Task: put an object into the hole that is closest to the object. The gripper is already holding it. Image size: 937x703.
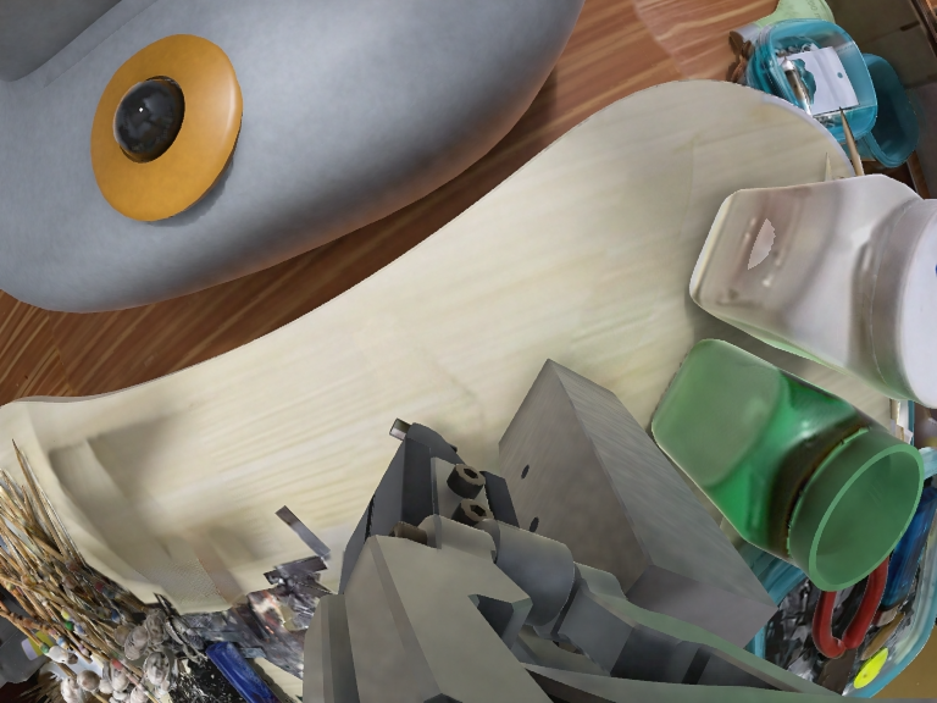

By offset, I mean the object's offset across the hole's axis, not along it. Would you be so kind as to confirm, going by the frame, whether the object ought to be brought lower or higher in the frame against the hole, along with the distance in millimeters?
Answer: Lower, 8 mm

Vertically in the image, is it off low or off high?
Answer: High

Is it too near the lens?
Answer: Yes

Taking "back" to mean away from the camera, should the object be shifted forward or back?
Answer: back
